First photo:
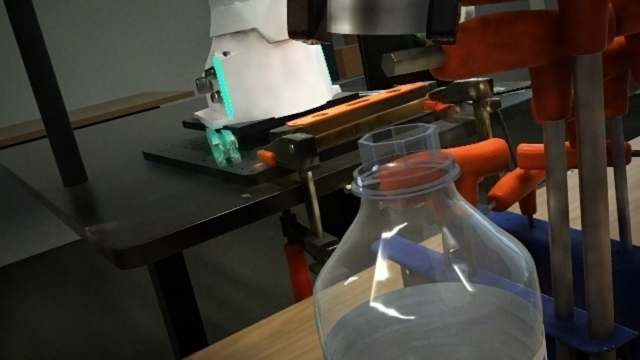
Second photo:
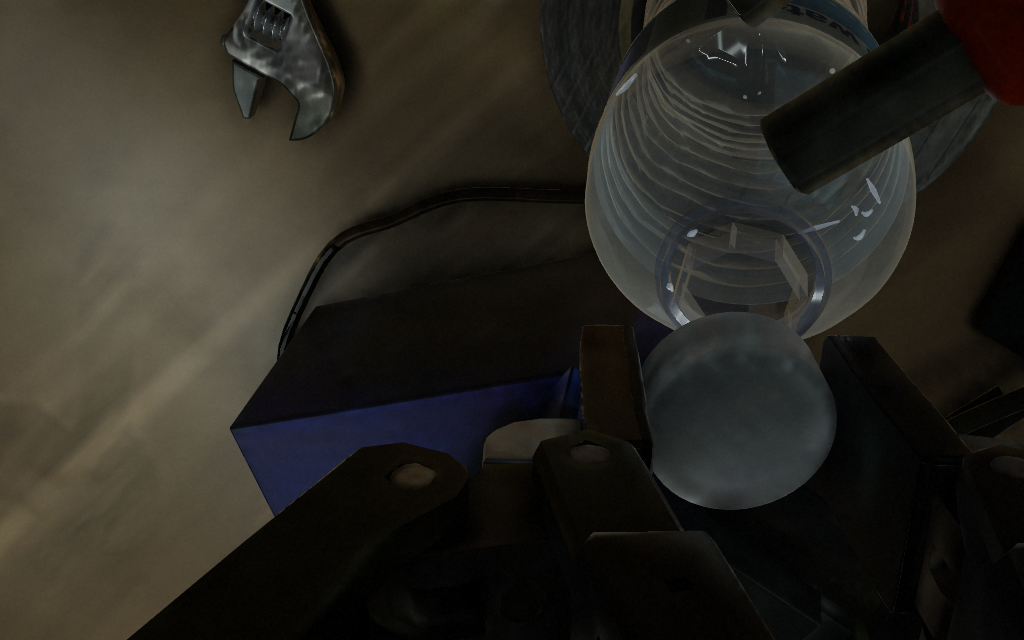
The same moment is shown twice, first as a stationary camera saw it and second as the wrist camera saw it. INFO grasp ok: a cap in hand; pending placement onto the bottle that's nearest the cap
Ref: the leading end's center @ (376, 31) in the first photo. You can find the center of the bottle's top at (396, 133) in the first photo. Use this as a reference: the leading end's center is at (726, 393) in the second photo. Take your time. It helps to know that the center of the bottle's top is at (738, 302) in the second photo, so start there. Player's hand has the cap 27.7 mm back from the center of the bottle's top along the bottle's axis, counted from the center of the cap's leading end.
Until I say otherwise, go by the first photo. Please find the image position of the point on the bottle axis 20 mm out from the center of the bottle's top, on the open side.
(383, 60)
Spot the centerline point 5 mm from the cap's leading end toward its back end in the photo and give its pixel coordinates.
(377, 11)
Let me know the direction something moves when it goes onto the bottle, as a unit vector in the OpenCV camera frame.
[0.20, 0.95, 0.25]
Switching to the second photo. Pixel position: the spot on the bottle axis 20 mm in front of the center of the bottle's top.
(731, 367)
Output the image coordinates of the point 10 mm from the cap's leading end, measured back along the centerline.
(737, 434)
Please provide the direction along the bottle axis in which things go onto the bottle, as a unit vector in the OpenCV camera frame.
[0.21, -0.50, 0.84]
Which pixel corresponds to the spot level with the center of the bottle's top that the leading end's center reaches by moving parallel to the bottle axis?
(735, 299)
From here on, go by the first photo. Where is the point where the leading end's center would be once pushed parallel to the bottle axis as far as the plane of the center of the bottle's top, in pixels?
(395, 133)
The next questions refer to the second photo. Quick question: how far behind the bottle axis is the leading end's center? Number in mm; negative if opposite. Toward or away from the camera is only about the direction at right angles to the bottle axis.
-1
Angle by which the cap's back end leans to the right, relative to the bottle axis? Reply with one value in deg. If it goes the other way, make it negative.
+12.0
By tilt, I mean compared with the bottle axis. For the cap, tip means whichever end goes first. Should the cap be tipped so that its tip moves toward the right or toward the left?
Its tip should move toward the right.
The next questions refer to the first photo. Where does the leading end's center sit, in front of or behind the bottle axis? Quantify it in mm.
1 mm behind
